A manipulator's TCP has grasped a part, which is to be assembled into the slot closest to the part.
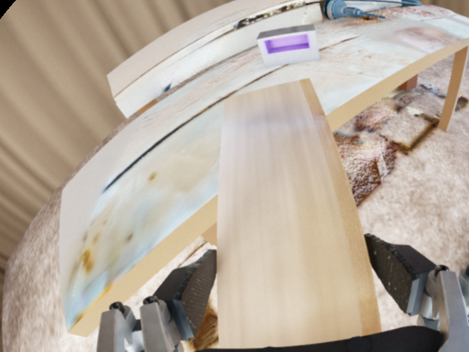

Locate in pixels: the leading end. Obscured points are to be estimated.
(269, 99)
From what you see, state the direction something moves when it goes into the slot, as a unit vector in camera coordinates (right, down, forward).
[0.11, -0.88, 0.47]
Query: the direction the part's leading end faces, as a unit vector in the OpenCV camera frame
[-0.07, -0.90, 0.43]
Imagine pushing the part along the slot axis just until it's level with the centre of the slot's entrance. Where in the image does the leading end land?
(283, 32)
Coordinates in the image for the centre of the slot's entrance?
(287, 44)
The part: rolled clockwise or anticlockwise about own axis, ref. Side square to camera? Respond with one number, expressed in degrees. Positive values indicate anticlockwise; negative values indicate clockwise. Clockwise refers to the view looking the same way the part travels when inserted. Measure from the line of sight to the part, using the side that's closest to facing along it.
7
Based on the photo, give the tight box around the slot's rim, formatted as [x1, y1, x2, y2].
[264, 34, 309, 54]
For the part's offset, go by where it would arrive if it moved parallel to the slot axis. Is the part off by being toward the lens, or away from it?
Toward the lens, 24 mm.
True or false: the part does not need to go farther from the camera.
False
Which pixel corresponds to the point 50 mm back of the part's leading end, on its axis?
(275, 133)
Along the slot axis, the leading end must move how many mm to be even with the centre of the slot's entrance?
Can't tell exactly from this far: roughly 236 to 285 mm. A closer look would settle it.
